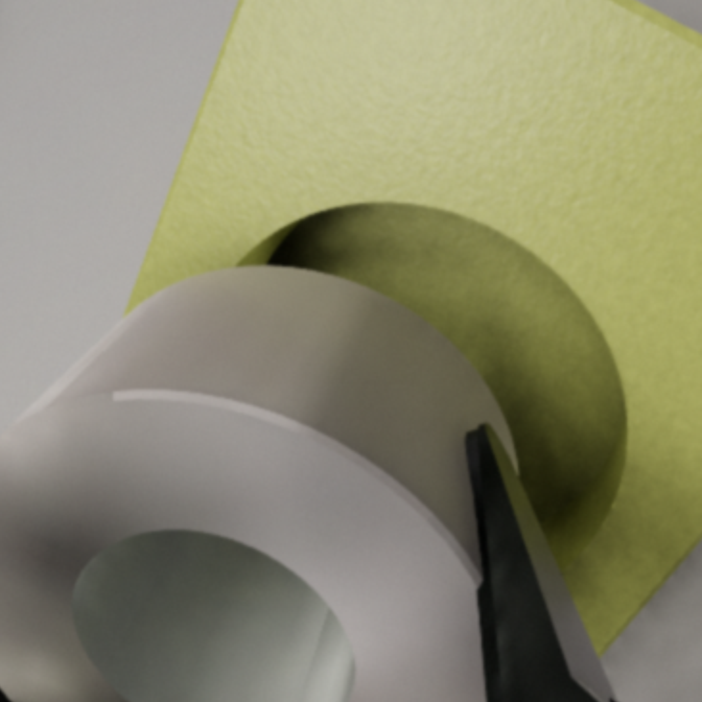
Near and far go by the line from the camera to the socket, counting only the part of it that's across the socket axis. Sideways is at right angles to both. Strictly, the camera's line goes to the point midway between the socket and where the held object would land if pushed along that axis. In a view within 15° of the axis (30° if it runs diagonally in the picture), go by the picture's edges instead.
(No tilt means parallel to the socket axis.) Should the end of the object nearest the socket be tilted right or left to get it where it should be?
right
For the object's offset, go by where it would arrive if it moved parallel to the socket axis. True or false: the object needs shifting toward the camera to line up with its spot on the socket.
True
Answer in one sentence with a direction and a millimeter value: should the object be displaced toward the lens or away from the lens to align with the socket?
It should be displaced 11 mm toward the lens.
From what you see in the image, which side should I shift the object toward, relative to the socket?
The right
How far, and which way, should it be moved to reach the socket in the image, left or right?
8 mm right
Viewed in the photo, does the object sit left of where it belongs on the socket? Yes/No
Yes
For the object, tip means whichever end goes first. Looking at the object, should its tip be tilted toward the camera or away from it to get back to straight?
away
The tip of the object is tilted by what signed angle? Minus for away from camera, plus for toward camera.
+3°
